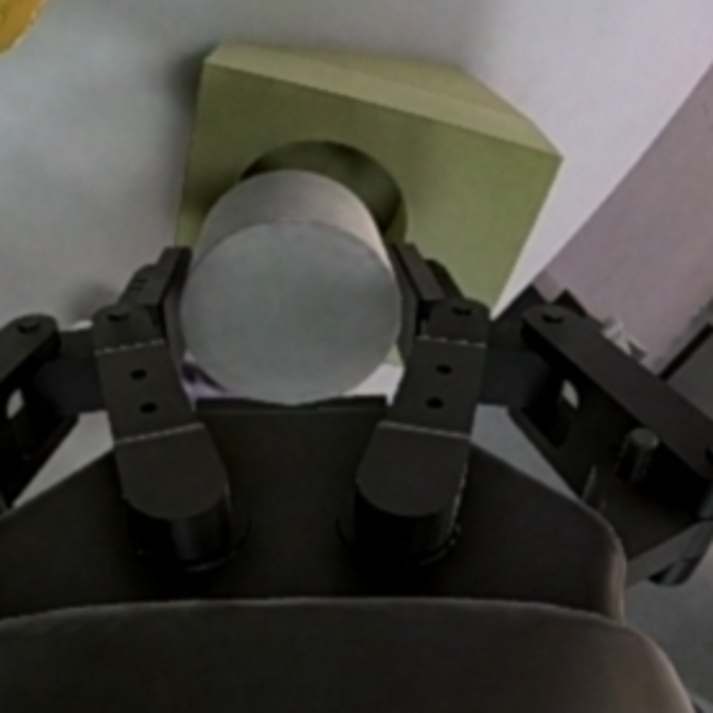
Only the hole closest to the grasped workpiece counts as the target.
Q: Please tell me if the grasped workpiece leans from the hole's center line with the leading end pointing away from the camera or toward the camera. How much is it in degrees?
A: 7° away
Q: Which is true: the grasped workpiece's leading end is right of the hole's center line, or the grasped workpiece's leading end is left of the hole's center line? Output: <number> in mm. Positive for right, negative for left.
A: -6.9
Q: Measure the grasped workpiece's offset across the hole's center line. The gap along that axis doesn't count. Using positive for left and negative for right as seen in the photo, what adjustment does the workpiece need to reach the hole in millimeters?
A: -6.9 mm
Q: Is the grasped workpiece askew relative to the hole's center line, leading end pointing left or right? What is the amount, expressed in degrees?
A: 5° left
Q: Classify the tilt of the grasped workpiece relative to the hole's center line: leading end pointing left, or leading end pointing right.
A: left
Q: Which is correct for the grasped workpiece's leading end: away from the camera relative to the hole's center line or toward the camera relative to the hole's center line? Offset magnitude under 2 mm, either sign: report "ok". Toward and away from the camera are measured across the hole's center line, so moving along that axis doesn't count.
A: away
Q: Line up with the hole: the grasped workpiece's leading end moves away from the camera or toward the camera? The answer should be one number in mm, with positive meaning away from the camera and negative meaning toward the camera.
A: -7.9
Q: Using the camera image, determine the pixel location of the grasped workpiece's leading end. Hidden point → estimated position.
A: [288, 255]
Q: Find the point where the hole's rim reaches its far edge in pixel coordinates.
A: [305, 297]
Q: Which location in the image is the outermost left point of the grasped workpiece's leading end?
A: [198, 246]
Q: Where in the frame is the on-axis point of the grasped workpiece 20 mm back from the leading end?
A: [289, 288]
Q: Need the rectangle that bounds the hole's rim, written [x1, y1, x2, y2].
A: [226, 140, 407, 298]
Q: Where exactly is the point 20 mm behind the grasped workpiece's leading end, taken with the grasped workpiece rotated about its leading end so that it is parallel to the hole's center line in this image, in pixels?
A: [281, 295]
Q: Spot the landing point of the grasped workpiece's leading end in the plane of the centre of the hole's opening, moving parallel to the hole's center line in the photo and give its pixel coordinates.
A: [290, 244]
